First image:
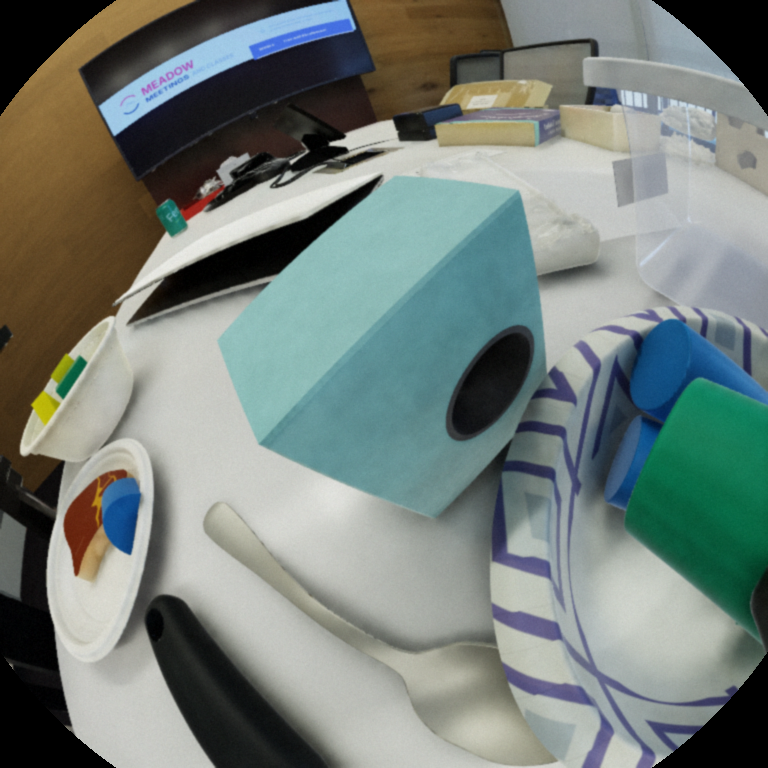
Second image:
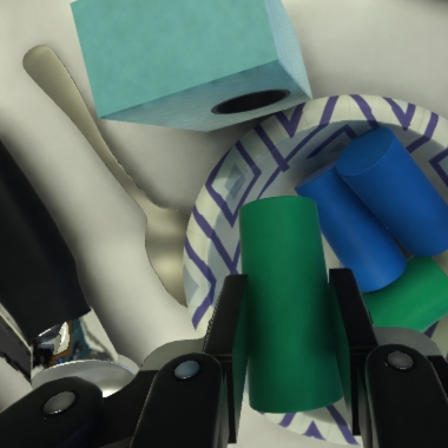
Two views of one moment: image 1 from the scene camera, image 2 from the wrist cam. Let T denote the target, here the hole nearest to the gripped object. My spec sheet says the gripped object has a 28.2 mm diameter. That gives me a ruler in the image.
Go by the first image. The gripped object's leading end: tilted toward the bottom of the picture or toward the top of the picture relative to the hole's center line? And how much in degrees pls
down, 6°

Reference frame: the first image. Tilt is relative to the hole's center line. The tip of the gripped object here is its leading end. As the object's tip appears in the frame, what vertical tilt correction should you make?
Tip tilted up

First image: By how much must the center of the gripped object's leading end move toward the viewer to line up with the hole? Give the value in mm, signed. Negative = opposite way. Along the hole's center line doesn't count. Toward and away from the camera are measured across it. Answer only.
-12.8

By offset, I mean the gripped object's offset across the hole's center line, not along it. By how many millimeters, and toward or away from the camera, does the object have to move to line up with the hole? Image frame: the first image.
12.8 mm away from the camera.

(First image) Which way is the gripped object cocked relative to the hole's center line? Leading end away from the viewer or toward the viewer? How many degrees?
away, 22°

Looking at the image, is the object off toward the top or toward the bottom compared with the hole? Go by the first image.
It's off toward the top of the image.

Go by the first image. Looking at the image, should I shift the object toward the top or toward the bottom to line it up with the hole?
Shift it toward the bottom of the image.
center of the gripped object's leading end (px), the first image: (670, 458)
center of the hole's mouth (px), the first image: (494, 386)
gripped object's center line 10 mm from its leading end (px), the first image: (716, 485)
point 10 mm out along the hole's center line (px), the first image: (526, 409)
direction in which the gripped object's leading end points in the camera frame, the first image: [-0.32, -0.31, 0.90]
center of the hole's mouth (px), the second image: (251, 102)
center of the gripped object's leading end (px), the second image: (277, 207)
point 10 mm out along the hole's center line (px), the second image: (257, 126)
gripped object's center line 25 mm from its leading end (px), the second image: (285, 280)
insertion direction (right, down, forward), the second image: [-0.24, -0.97, 0.01]
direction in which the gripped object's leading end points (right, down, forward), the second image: [-0.11, -0.92, 0.38]
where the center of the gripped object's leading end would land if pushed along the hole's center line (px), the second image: (249, 93)
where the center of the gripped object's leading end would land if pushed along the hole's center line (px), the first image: (494, 339)
